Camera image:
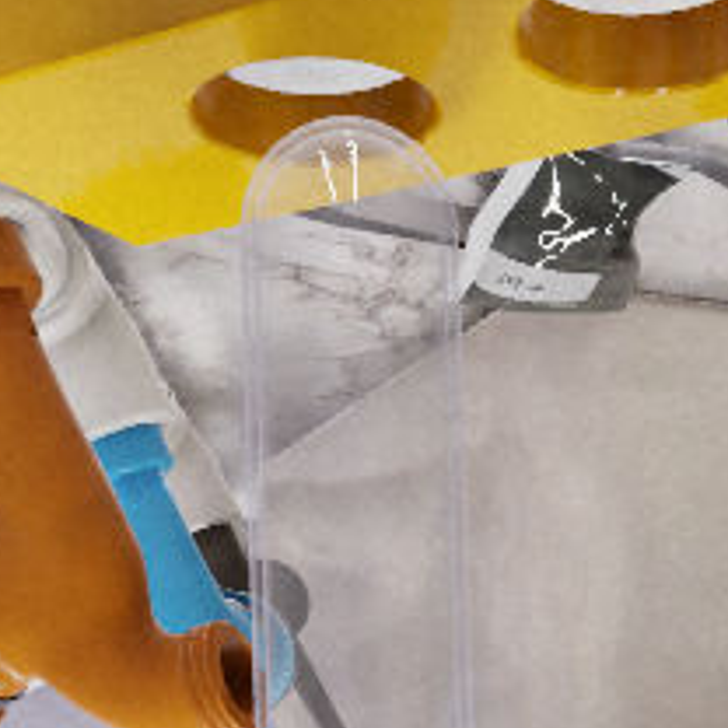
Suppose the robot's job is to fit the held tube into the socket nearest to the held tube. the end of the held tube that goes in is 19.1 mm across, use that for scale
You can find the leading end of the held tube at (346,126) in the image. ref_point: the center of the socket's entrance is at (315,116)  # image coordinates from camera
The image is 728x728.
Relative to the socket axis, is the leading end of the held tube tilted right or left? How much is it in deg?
left, 0.1°
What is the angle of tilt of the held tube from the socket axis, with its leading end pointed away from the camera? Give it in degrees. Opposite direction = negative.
0.7
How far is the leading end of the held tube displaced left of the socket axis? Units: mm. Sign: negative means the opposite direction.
-3
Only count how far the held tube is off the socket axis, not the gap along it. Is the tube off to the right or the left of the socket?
It's off to the right.
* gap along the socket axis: 1 mm
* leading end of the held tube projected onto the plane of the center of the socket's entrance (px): (346,116)
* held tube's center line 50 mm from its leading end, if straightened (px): (362,683)
